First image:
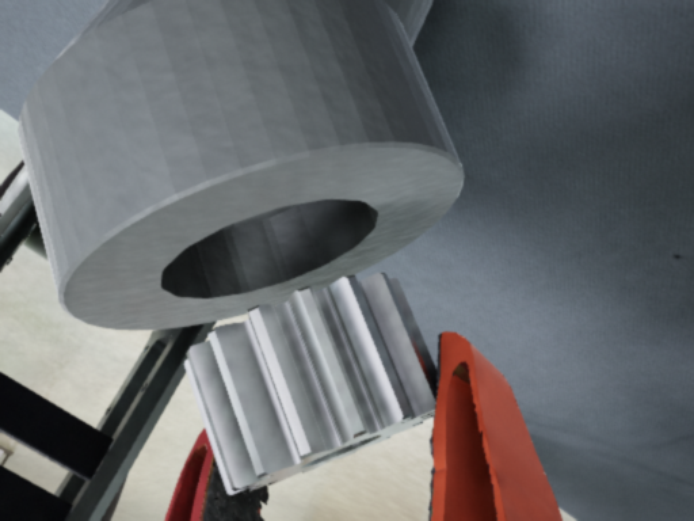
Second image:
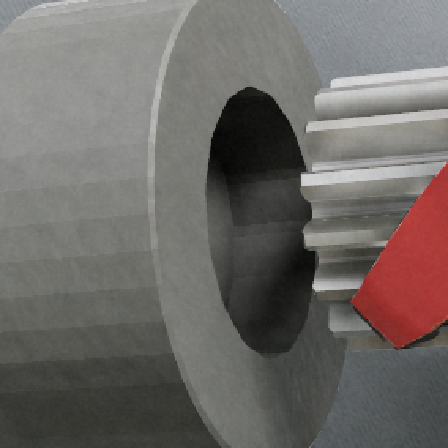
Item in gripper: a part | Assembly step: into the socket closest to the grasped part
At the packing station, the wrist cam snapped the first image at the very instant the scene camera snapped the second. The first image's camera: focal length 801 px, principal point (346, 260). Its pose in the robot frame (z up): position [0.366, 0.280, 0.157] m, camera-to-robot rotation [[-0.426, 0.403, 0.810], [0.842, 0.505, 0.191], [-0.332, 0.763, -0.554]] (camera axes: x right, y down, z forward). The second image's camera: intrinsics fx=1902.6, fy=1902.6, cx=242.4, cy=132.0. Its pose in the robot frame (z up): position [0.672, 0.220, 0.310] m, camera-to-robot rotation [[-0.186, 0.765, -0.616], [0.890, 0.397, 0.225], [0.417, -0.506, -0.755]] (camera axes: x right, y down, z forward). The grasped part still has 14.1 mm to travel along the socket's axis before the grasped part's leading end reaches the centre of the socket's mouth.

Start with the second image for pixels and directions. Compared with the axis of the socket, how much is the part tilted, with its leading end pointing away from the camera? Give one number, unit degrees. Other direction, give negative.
-2

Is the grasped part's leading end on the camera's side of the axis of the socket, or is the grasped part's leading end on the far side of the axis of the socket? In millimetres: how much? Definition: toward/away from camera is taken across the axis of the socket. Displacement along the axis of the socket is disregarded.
0.4 mm to the camera's side

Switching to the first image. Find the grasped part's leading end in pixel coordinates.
(292, 322)

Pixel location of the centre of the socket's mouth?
(272, 253)

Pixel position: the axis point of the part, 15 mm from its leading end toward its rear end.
(321, 397)

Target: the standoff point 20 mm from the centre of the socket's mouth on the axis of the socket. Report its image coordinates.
(304, 350)

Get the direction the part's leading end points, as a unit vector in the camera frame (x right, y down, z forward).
[-0.36, -0.89, 0.27]

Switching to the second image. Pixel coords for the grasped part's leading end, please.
(346, 214)

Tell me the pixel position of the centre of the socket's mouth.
(264, 221)

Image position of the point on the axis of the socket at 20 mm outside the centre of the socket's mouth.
(382, 211)

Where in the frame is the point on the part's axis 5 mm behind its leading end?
(376, 212)

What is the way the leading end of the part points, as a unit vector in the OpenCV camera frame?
[-0.93, 0.09, 0.37]

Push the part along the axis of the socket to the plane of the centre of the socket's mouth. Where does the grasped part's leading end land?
(263, 221)

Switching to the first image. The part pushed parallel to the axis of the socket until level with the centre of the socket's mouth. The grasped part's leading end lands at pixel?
(270, 253)
